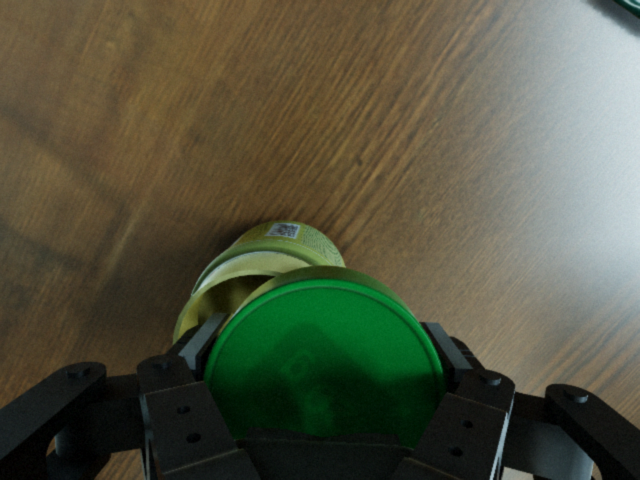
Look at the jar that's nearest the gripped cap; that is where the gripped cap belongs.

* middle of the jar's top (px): [260, 354]
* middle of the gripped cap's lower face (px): [323, 369]
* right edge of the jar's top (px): [348, 369]
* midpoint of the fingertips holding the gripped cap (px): [324, 341]
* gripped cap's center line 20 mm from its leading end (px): [323, 396]
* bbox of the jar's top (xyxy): [172, 270, 348, 428]
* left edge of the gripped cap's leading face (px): [221, 350]
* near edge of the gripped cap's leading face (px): [342, 266]
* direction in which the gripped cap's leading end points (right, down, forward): [0.02, -0.06, 1.00]
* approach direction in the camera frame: [0.03, -0.24, 0.97]
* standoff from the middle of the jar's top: 7.3 mm
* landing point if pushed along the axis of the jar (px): [324, 357]

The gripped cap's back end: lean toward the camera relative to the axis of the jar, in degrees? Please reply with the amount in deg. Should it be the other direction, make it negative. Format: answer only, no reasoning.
10

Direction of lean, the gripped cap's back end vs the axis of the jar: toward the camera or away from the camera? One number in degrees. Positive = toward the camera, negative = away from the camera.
10
